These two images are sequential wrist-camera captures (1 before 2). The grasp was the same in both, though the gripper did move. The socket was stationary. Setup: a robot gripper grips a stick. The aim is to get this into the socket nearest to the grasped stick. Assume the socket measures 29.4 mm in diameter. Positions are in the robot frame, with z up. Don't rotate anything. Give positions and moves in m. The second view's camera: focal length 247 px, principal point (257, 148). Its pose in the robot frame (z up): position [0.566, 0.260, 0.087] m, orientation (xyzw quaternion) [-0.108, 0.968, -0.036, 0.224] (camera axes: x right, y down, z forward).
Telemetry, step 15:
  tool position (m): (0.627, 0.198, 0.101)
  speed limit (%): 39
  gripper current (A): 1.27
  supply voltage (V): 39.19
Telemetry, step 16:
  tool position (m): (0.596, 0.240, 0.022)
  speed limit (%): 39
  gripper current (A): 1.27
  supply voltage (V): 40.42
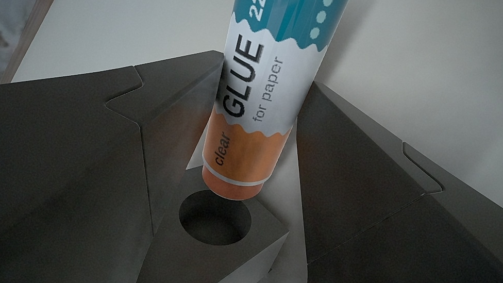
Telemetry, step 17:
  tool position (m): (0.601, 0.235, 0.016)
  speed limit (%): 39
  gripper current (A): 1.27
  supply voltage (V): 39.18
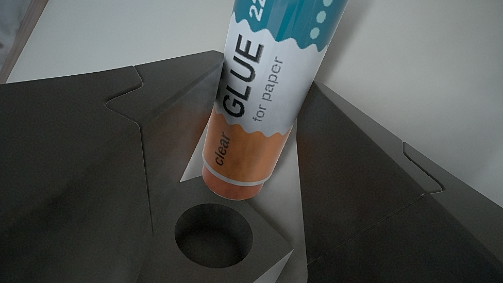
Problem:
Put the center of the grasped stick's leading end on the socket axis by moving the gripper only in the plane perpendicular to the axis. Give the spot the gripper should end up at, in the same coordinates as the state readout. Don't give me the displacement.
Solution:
(0.594, 0.244, 0.030)
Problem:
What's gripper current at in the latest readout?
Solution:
1.27 A
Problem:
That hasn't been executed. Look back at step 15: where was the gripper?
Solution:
(0.627, 0.198, 0.101)
